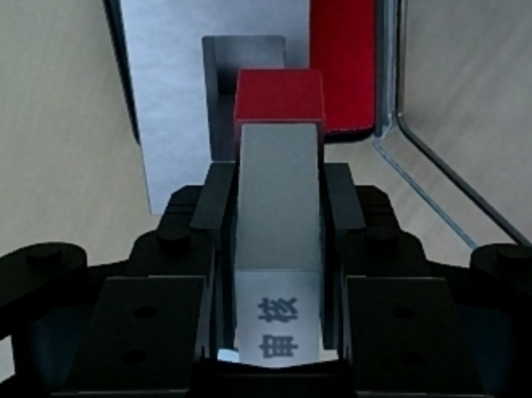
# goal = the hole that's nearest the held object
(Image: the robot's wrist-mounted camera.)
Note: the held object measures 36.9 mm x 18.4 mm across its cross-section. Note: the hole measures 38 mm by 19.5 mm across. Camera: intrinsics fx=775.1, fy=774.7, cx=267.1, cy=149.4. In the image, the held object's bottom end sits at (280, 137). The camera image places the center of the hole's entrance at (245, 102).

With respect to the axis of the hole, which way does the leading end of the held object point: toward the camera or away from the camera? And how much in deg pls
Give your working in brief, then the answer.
If it were straight, the held object would be seen about 37° from end-on
It's seen about 33° from end-on
Its back end leans 37 - 33 = 4° toward the camera, so its leading end points away from the camera
Answer: Away, 4 degrees
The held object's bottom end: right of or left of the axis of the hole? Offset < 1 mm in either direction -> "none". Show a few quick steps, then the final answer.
Leading end at (280, 137), hole at (245, 102)
Gap along the axis ≈ 14.2 mm
Pushed straight in, it lands at (279, 103)
Its miss has a component of 34.3 px right
Scale that way ≈ 4.0 px/mm
Offset = 34.3 / 4.0 = 8.6 mm
Answer: Right
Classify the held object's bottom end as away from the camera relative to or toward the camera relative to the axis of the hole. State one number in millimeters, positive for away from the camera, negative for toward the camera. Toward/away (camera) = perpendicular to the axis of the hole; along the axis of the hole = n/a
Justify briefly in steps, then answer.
Leading end at (280, 137), hole at (245, 102)
Gap along the axis ≈ 14.2 mm
Pushed straight in, it lands at (279, 103)
Its miss has a component of 0.5 px away from the camera
Scale that way ≈ 3.31 px/mm
Offset = 0.5 / 3.31 = 0.2 mm
Answer: 0.2
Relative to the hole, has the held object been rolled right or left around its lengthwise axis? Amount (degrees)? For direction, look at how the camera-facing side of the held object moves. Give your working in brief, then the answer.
Across its leading end, its midline runs from (241, 137) to (319, 137)
Matched to the hole, that would run from (241, 137) to (319, 137)
So it's rolled about 0°
Answer: 0 degrees
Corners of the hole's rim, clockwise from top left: (201, 35), (284, 34), (284, 161), (211, 162)
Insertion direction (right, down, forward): [0.01, -0.61, 0.79]
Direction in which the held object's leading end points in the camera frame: [0.02, -0.55, 0.83]
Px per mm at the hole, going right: 4.0
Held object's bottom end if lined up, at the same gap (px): (243, 136)
